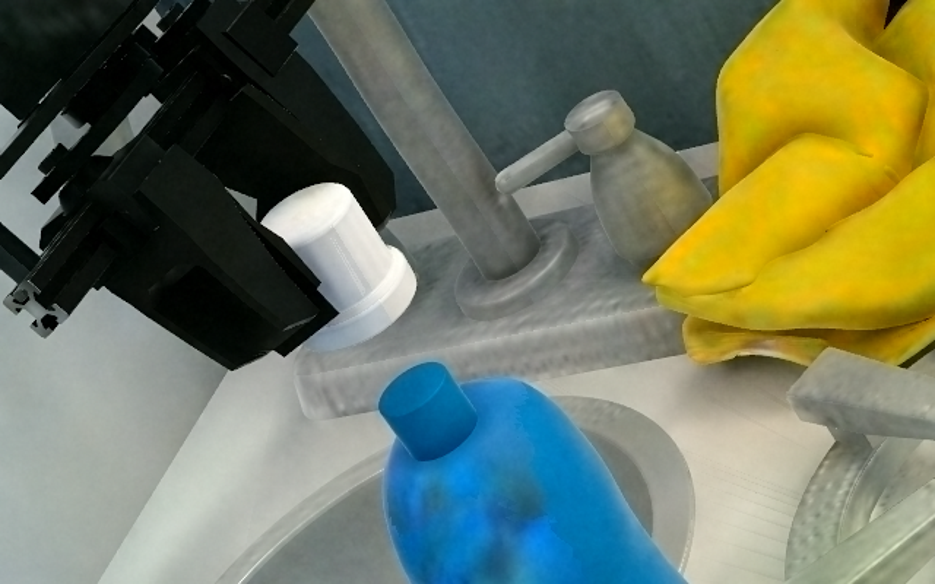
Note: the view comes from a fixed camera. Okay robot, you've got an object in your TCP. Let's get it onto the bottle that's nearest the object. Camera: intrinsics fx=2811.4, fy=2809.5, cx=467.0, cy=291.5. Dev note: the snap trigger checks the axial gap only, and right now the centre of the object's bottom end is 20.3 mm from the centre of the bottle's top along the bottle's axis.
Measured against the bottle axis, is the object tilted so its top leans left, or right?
right
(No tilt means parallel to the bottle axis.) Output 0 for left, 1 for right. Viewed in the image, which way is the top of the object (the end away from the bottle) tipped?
1
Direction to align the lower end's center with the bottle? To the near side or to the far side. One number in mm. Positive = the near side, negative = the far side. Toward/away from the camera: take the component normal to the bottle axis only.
0.6
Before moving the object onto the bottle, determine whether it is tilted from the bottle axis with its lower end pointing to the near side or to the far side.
far side
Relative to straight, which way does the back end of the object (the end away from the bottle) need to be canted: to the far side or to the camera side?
Far side
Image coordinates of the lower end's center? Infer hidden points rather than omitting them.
(357, 309)
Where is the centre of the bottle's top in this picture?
(411, 388)
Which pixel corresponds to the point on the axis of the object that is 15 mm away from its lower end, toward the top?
(321, 249)
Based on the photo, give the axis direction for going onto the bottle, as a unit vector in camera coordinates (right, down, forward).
[0.50, 0.73, 0.46]
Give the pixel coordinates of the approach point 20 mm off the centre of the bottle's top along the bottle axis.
(357, 312)
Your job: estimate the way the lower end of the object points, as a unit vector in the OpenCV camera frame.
[0.43, 0.76, 0.49]
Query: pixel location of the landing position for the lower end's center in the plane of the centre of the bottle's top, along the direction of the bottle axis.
(411, 386)
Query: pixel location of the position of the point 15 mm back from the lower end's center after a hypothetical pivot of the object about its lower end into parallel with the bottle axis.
(316, 250)
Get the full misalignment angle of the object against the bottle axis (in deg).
5
